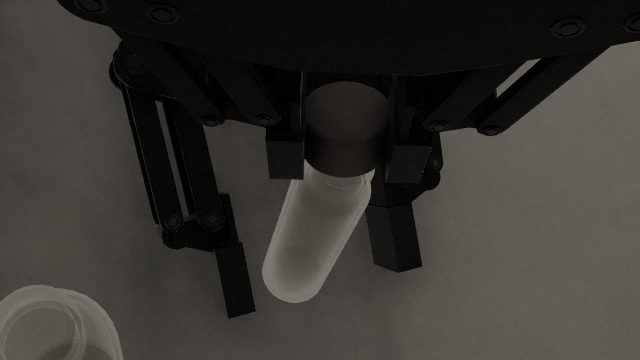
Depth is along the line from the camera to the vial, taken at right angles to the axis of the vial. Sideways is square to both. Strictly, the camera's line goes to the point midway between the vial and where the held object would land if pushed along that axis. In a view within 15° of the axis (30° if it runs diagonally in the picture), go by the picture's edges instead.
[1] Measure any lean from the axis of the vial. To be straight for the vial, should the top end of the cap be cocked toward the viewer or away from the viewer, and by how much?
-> Toward the viewer, 9°
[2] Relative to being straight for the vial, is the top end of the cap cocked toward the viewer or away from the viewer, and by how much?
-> Away from the viewer, 9°
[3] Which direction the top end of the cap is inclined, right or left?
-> It is inclined to the left.
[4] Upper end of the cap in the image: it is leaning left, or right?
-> left
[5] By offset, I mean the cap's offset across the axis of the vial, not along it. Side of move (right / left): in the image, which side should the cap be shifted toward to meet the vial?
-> Right
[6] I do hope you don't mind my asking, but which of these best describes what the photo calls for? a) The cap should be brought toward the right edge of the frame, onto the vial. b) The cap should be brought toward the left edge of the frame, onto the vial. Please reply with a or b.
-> a
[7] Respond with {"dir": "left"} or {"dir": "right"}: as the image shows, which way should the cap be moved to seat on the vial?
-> {"dir": "right"}
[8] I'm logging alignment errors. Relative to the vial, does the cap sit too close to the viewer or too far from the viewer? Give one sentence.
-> It sits too far from the viewer.
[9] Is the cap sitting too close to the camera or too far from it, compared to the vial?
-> Too far
